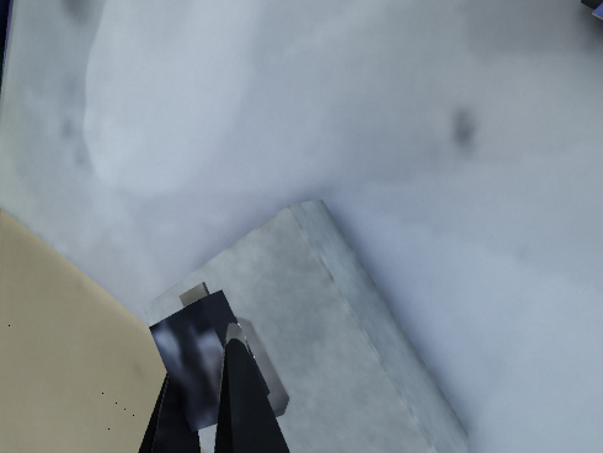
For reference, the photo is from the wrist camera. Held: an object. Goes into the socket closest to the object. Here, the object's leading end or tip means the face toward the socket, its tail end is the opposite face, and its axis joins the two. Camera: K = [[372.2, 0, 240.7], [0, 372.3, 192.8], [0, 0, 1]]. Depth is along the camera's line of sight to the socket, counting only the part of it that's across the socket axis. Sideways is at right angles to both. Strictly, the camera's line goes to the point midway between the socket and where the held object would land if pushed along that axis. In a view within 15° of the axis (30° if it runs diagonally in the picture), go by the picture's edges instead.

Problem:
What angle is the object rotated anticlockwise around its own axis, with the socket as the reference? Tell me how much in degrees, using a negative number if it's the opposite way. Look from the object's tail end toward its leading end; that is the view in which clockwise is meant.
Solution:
-2
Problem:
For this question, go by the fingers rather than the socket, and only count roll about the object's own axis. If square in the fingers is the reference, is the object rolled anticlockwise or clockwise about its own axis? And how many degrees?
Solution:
clockwise, 1°
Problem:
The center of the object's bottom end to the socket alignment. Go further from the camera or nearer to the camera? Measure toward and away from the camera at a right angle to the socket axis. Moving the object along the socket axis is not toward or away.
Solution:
further
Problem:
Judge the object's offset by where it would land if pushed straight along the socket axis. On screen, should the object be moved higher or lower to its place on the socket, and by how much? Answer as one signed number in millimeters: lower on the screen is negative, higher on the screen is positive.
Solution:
-8.8 mm
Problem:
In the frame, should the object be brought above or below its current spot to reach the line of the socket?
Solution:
Below
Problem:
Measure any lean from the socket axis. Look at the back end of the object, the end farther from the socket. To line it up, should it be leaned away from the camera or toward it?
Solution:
Away
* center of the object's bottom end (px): [225, 346]
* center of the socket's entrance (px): [248, 367]
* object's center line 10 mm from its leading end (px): [202, 361]
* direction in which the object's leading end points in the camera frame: [0.51, -0.02, 0.86]
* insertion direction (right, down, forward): [0.55, -0.04, 0.83]
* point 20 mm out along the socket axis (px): [213, 396]
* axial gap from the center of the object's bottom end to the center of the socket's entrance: 30.8 mm
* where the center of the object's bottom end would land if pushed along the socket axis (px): [279, 310]
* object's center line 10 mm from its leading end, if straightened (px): [200, 362]
